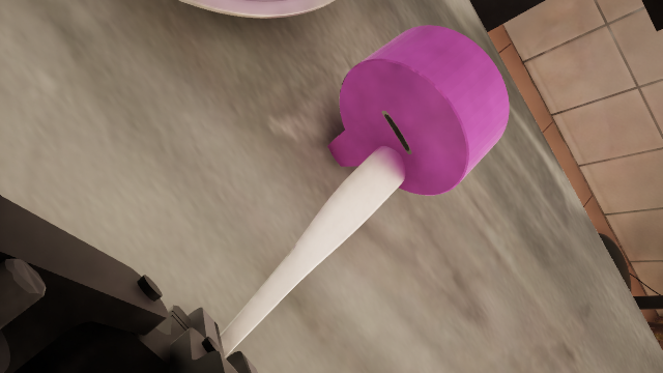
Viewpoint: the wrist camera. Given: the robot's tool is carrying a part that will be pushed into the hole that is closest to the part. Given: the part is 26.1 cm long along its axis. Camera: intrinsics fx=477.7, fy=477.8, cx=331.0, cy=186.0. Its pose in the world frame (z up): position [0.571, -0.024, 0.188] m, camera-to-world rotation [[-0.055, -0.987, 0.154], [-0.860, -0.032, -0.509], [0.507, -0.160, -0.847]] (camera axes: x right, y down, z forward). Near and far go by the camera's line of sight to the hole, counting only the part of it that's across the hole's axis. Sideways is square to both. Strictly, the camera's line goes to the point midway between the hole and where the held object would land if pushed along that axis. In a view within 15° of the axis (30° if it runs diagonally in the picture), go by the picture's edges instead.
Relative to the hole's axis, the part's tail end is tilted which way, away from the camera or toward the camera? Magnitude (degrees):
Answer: Toward, 1 degree
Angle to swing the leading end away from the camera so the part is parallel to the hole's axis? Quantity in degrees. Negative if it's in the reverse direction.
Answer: -1
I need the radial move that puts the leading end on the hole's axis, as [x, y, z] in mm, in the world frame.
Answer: [5.5, 4.1, -1.9]
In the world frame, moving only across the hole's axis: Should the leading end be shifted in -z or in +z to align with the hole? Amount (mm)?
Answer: -z, 1.9 mm
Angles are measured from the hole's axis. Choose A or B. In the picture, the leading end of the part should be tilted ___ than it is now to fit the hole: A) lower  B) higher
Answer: A
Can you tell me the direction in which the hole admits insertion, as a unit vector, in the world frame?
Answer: [0.60, -0.80, 0.00]
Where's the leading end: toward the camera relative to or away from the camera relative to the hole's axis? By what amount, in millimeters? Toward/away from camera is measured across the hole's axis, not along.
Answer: Toward, 0.2 mm
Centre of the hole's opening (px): (397, 132)
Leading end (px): (399, 155)
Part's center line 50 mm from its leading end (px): (320, 241)
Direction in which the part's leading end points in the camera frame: [0.60, -0.61, 0.52]
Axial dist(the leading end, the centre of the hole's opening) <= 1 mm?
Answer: No
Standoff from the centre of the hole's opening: 7.3 mm
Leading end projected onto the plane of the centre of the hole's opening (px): (410, 145)
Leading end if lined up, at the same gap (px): (386, 142)
